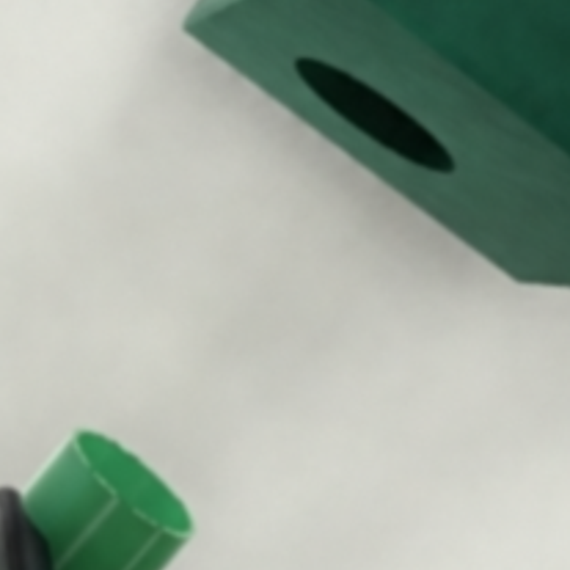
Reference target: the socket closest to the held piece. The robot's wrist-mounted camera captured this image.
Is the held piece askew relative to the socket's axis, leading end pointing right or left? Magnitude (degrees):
Right, 6°
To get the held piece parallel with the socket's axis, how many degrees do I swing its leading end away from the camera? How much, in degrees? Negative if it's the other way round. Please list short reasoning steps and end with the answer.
If it were straight, the held piece would be seen about 91° from end-on
It's seen about 106° from end-on
Its back end leans 106 - 91 = 15° away from the camera, so its leading end points towards the camera
Final answer: +15
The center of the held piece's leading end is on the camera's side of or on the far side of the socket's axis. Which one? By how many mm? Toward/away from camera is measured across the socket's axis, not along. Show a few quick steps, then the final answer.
Leading end at (134, 482), socket at (374, 116)
Gap along the axis ≈ 22.9 mm
Pushed straight in, it lands at (388, 113)
Its miss has a component of 10.4 px towards the camera
Scale that way ≈ 4.28 px/mm
Offset = 10.4 / 4.28 = 2.4 mm
Final answer: Camera's side, 2.4 mm
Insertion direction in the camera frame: [0.57, -0.82, 0.12]
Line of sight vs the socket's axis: 77°
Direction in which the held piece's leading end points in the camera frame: [0.64, -0.75, -0.14]
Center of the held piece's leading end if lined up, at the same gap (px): (126, 475)
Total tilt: 16°
